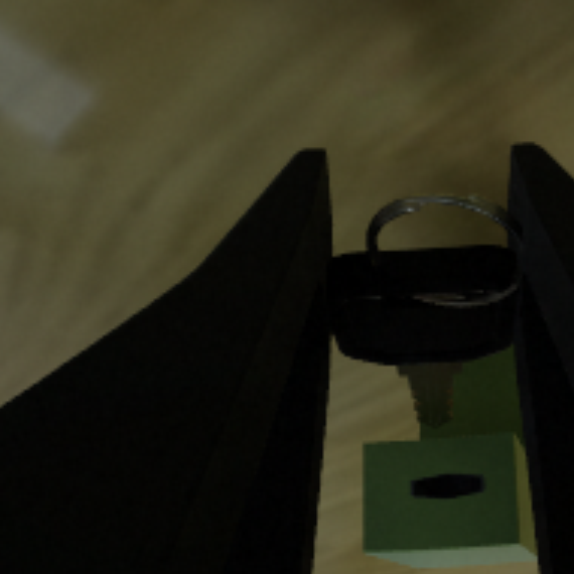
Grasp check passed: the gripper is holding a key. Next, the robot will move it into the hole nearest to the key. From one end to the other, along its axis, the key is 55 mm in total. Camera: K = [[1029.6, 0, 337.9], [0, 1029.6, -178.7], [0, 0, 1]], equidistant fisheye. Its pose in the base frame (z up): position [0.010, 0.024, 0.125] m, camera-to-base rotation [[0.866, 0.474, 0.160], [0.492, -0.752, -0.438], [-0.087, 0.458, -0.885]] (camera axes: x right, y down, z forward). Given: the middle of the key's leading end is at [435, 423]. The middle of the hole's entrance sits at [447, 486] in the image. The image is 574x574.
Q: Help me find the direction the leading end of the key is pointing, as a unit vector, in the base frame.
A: [0.58, -0.81, -0.12]

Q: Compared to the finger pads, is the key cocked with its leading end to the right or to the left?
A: right

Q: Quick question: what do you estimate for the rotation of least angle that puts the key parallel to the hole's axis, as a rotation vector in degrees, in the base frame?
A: [10, 6, 7]

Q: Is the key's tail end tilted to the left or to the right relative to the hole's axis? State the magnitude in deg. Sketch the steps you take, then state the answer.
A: Leading end at [435, 423]
50 mm back along its center line: [416, 235]
If it were straight, that would be at [351, 329]
The difference has a component of 64.2 px to the right
At about 10.2 px/mm, that's 64.2 / 10.2 = 6.3 mm
Its tail end leans asin(6.3 / 50) = 7° that way, so its leading end points to the left
Answer: 7 deg right

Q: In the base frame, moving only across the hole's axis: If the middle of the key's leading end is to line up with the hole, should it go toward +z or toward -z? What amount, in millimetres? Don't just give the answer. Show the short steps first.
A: Move to the right ≈ 0.9 mm, along [0.73, 0.68, -0.01]
Move toward the bottom of the picture ≈ 8.8 mm, along [0.22, -0.22, 0.95]
z: 0.9 × -0.01 + 8.8 × 0.95 = 8.4 mm
Answer: 8.4 mm +z

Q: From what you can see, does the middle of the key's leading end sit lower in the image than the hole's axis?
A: no

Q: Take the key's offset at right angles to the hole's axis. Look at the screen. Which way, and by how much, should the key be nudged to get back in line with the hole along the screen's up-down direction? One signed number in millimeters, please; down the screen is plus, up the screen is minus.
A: +8.8 mm

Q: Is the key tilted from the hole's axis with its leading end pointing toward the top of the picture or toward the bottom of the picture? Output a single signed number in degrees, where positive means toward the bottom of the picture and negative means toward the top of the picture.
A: 11

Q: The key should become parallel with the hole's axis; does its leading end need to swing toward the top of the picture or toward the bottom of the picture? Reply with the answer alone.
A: up
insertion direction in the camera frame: [0.24, 0.68, 0.69]
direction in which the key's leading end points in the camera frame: [0.11, 0.83, 0.55]

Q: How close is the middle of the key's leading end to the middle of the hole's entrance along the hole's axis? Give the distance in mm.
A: Can't tell exactly when looking along the axis: roughly 0 to 12 mm. A look from the side would help.
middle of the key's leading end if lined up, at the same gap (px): [444, 483]
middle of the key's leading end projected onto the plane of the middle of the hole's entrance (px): [438, 427]
